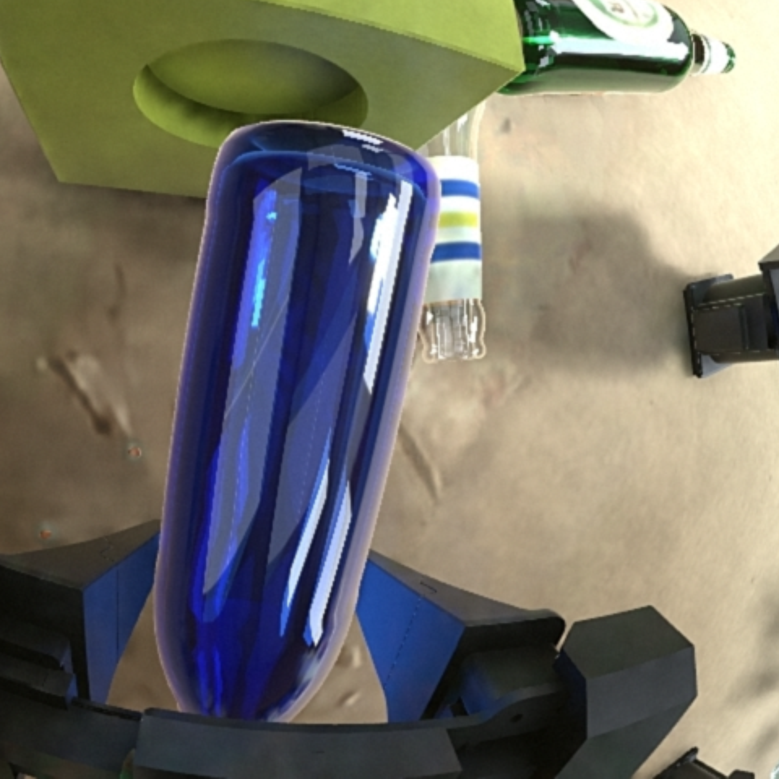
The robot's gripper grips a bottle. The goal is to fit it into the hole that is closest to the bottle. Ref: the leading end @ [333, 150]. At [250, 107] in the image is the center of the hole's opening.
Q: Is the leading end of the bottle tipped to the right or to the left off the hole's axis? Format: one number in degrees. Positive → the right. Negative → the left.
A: +6.7
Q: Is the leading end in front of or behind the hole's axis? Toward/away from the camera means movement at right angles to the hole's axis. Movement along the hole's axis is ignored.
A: behind
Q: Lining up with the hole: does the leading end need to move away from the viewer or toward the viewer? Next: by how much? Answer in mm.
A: toward, 4 mm
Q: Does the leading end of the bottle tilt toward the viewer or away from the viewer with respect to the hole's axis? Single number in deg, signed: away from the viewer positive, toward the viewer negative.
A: -10.6
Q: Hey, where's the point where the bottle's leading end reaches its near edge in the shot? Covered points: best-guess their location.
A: [343, 122]
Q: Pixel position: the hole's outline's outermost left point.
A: [136, 104]
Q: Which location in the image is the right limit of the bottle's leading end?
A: [430, 170]
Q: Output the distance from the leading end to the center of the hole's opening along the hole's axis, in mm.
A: 10 mm
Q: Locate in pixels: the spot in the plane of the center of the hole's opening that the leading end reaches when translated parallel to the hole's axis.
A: [334, 119]
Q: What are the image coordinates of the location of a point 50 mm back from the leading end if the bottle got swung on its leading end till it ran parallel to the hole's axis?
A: [326, 332]
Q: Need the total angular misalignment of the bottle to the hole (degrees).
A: 12.5°
